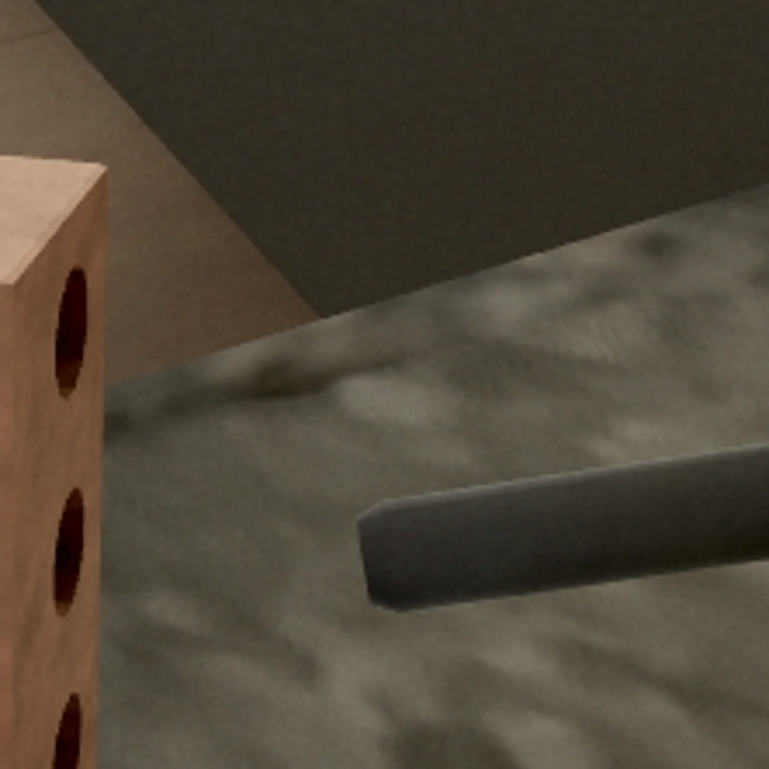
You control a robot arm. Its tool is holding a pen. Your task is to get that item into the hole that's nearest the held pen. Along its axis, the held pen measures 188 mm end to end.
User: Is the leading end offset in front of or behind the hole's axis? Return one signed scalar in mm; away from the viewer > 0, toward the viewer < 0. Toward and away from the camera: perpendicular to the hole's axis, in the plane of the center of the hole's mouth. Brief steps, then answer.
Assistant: Leading end at [363, 561], hole at [69, 552]
Gap along the axis ≈ 20.0 mm
Pushed straight in, it lands at [66, 527]
Its miss has a component of 5.5 px toward the viewer
Scale that way ≈ 3.11 px/mm
Offset = 5.5 / 3.11 = 1.8 mm
Answer: -1.8

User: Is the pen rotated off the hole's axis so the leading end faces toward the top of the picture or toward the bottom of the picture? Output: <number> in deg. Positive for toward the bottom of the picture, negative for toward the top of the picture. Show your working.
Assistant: Leading end at [363, 561]
20 mm back along its center line: [672, 515]
If it were straight, that would be at [676, 597]
The difference has a component of 81.5 px toward the top of the picture
At about 15.64 px/mm, that's 81.5 / 15.64 = 5.2 mm
Its tail end leans asin(5.2 / 20) = 15° that way, so its leading end points toward the bottom of the picture
Answer: 15

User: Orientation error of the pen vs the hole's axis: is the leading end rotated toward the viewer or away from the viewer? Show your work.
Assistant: If it were straight, the pen would be seen about 85° from end-on
It's seen about 89° from end-on
Its tail end leans 89 - 85 = 4° away from the viewer, so its leading end points toward the viewer
Answer: toward

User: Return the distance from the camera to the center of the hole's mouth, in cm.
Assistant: 15.5 cm
